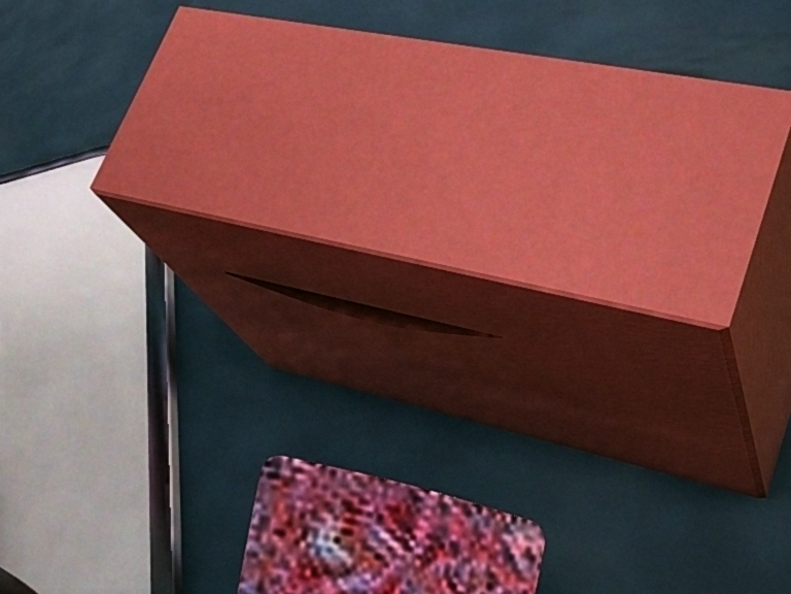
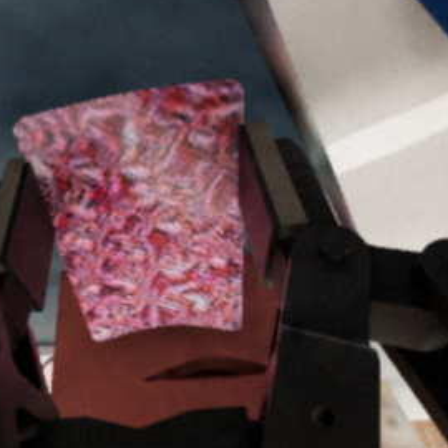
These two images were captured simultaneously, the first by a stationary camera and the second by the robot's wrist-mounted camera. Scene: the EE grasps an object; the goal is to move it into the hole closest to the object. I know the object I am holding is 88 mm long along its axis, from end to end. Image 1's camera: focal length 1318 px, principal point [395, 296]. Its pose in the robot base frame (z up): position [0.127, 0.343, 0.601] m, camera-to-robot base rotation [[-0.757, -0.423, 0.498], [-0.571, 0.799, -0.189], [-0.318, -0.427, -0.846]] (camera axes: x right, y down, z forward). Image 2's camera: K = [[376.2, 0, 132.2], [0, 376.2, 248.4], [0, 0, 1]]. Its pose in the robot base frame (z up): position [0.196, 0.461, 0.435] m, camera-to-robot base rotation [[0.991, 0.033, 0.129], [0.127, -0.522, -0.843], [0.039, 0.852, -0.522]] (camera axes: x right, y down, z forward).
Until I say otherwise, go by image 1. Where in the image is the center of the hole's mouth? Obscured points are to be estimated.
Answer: [363, 312]
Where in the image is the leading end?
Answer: [406, 485]
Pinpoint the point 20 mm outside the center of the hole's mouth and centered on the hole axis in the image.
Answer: [323, 410]
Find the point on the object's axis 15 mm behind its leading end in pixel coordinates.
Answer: [389, 568]
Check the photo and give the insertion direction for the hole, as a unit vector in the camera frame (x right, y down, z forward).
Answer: [0.35, -0.88, 0.31]
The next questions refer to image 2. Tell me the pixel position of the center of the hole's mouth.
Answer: [211, 366]
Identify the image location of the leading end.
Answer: [166, 331]
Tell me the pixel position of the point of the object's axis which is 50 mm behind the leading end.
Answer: [146, 224]
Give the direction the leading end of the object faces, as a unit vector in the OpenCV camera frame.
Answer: [0.17, 0.77, 0.61]
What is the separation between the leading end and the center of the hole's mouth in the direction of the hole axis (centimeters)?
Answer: 2.7 cm
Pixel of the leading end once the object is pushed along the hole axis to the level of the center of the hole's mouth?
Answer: [170, 351]
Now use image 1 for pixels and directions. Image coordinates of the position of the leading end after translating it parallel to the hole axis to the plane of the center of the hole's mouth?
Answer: [457, 349]
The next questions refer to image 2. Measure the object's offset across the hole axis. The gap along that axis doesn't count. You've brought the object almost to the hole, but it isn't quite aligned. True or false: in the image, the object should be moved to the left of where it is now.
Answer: False
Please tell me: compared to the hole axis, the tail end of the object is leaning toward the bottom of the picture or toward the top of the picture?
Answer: up
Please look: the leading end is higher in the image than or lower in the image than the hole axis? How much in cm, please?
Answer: higher, 0.7 cm
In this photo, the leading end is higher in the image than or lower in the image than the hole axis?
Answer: higher
